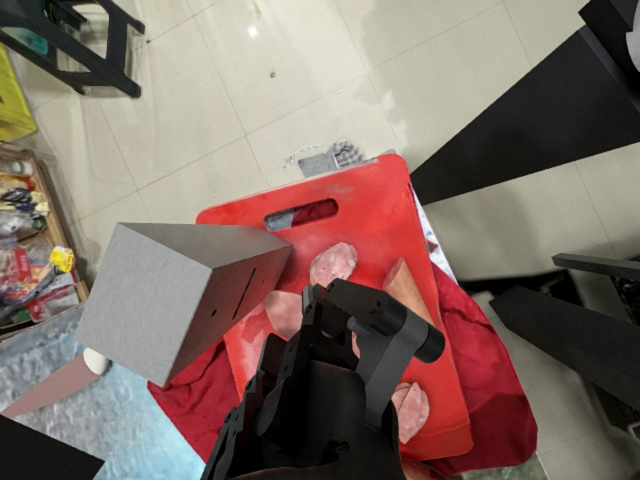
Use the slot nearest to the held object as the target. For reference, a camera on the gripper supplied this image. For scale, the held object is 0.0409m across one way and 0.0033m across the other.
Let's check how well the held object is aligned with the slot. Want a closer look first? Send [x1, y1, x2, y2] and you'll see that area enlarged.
[210, 240, 330, 360]
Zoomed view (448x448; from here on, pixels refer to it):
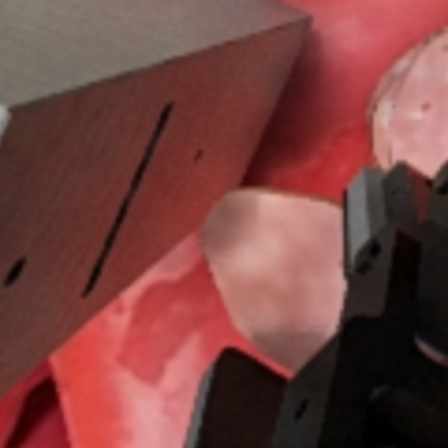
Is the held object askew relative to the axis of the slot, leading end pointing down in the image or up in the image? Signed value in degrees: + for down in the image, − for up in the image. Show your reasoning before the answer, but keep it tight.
Leading end at (208, 210)
20 mm back along its center line: (289, 271)
If it were straight, that would be at (299, 255)
The difference has a component of 19.0 px down in the image
At about 5.38 px/mm, that's 19.0 / 5.38 = 3.5 mm
Its back end leans asin(3.5 / 20) = 10° that way, so its leading end points up in the image
Answer: -10
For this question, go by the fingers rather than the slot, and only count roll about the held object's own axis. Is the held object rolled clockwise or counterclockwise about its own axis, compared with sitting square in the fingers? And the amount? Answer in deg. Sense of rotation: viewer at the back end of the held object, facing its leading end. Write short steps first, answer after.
Across its leading end, its midline runs from (194, 236) to (223, 183)
Square in the fingers, that would run from (188, 241) to (229, 179)
So it's rolled about 19° counterclockwise
Answer: 19 degrees counterclockwise
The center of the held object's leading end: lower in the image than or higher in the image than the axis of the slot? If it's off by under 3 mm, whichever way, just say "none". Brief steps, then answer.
Leading end at (208, 210), slot at (127, 200)
Gap along the axis ≈ 15.1 mm
Pushed straight in, it lands at (141, 177)
Its miss has a component of 26.9 px up in the image
Scale that way ≈ 5.33 px/mm
Offset = 26.9 / 5.33 = 5.0 mm
Answer: Higher
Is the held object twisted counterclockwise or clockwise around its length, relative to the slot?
Counterclockwise
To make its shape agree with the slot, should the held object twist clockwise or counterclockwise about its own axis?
Clockwise
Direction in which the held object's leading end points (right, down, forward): [-0.82, -0.56, 0.15]
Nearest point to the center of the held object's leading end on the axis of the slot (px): (195, 234)
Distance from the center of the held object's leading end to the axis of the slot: 5.1 mm
